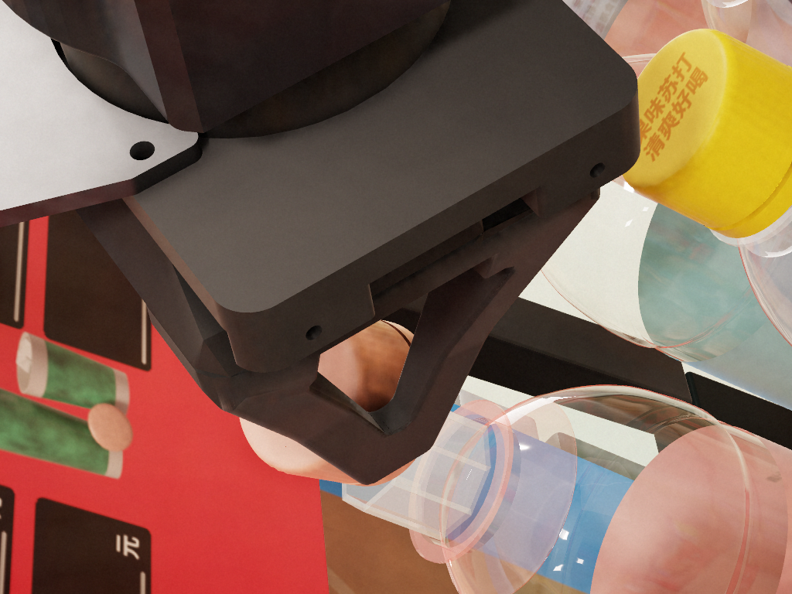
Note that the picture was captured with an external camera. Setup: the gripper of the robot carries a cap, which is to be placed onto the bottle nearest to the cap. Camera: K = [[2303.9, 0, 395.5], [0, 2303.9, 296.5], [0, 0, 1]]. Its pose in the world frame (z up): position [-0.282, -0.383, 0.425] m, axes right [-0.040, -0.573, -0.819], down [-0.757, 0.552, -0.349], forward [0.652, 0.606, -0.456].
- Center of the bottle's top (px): (376, 448)
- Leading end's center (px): (371, 403)
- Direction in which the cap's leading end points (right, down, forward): [0.63, 0.16, 0.76]
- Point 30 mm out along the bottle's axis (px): (235, 394)
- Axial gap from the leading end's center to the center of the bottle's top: 8.0 mm
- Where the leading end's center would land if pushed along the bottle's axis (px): (408, 417)
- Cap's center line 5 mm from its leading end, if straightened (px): (348, 393)
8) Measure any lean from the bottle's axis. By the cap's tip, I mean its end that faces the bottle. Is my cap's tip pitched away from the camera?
Yes.
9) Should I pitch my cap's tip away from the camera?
No.
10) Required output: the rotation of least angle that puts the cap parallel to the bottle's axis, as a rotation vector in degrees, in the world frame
[-11, 21, 0]
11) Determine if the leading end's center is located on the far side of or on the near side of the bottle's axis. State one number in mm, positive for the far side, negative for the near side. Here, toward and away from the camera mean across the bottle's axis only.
-7.0
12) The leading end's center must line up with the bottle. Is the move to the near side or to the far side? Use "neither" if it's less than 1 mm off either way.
Far side
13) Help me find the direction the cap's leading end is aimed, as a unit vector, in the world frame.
[0.35, 0.19, -0.92]
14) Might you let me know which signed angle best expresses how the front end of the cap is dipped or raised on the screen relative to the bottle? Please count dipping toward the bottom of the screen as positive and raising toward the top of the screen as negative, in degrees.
-7°
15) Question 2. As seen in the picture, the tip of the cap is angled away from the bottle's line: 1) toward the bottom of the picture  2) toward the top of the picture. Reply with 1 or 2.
2
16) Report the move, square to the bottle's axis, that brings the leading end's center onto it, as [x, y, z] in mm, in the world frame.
[-0.5, 10.0, 0.0]
